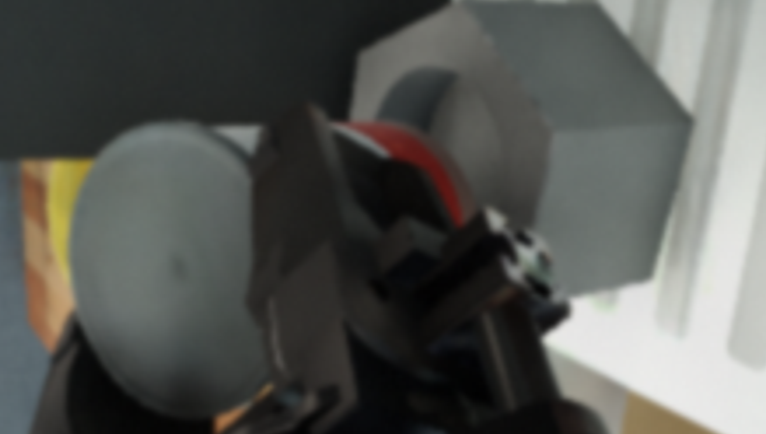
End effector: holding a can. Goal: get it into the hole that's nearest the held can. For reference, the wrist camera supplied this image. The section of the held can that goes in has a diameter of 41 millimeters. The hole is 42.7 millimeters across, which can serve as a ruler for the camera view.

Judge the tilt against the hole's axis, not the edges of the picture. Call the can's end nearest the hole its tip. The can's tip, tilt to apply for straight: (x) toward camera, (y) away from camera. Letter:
x
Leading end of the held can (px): (384, 224)
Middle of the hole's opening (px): (430, 170)
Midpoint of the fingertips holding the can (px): (216, 239)
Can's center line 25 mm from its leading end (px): (313, 240)
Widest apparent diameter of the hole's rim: 207 px
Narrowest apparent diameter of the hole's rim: 133 px
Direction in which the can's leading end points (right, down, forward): [0.54, -0.11, 0.84]
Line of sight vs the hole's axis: 50.0°
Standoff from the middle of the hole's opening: 14.0 mm
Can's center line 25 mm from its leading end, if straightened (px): (275, 239)
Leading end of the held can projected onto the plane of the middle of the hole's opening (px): (437, 217)
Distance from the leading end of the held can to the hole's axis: 9.9 mm
